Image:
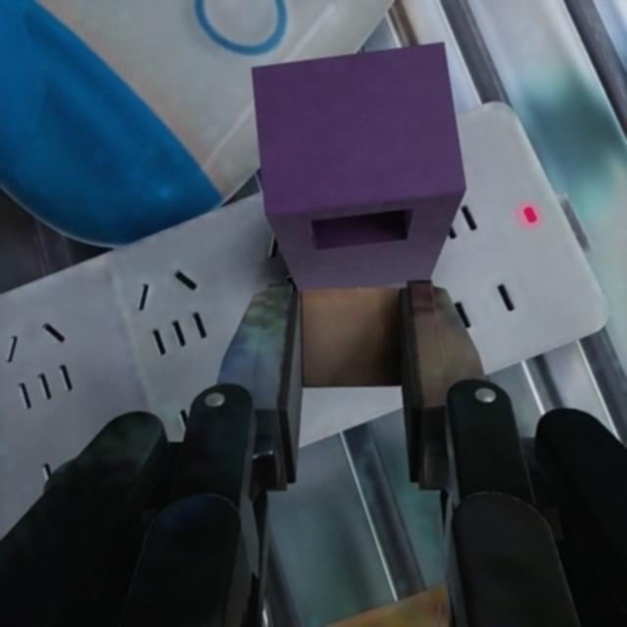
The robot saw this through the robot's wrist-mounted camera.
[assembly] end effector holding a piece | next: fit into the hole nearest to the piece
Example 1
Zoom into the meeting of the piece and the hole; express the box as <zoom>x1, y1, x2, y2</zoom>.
<zoom>170, 170, 480, 480</zoom>
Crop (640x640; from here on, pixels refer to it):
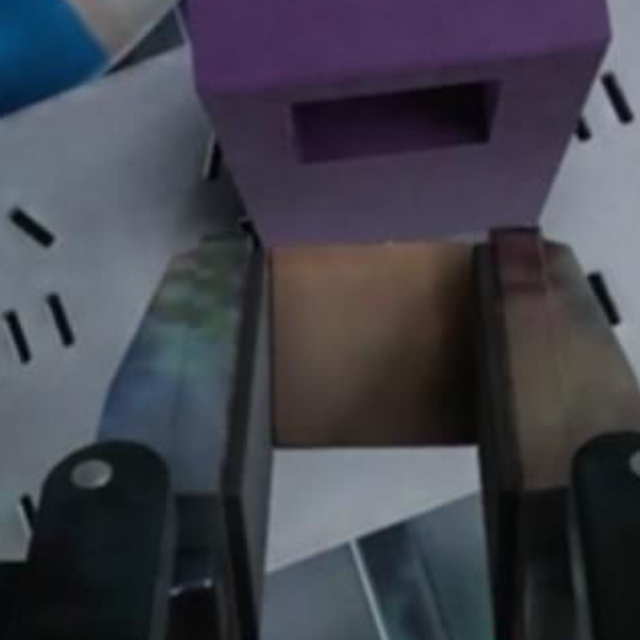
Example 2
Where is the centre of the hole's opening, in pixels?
(392, 125)
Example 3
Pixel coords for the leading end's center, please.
(371, 254)
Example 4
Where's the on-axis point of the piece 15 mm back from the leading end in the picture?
(374, 401)
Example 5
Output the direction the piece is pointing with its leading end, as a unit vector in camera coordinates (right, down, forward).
[-0.01, -1.00, 0.09]
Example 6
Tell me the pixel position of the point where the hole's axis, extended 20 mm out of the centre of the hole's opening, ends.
(415, 317)
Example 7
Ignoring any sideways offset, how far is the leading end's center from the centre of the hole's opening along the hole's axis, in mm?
12 mm
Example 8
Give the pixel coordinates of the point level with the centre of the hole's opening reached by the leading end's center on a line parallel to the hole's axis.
(358, 138)
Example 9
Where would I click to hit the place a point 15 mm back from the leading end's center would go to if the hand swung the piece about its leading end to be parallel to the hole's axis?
(388, 400)
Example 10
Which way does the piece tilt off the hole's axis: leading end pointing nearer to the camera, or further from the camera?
nearer
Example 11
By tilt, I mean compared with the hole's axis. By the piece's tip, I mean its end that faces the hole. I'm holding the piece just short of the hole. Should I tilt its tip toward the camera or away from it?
Away from the camera.
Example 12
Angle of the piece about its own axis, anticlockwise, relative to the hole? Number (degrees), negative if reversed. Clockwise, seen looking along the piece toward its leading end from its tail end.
0
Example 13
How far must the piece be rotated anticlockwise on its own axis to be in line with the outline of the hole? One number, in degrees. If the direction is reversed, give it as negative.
0
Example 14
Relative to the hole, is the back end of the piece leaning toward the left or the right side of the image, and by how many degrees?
Toward the left side, 5 degrees
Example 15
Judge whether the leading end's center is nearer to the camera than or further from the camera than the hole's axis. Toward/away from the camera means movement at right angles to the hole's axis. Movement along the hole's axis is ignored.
further
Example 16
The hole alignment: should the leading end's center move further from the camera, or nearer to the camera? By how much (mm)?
nearer, 3 mm
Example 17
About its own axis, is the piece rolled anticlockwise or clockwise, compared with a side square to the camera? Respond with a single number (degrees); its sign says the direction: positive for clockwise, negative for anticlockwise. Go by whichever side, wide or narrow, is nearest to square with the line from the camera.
-1
